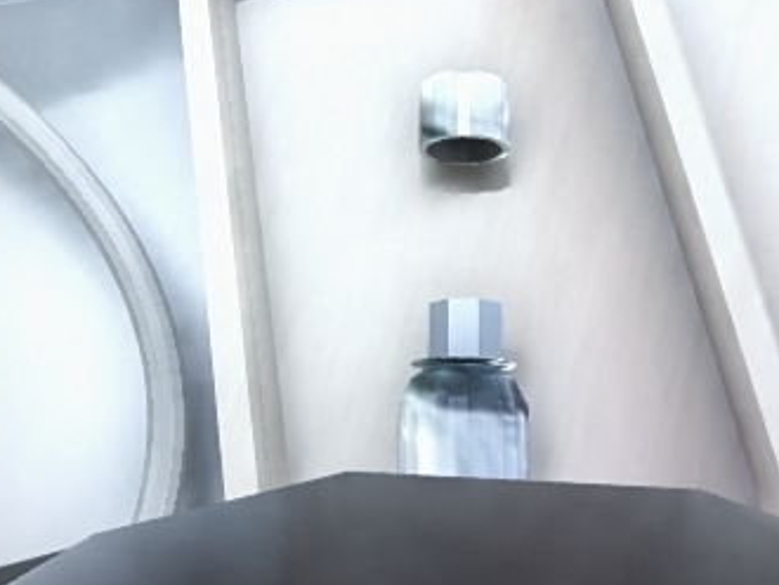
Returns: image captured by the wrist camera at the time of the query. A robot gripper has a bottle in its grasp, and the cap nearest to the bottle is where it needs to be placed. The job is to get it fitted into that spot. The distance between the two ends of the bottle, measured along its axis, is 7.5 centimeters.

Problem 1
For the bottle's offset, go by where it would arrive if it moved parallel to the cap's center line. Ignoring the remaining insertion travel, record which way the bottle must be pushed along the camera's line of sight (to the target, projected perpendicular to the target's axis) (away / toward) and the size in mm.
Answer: Away, 9.0 mm
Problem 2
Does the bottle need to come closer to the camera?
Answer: No.
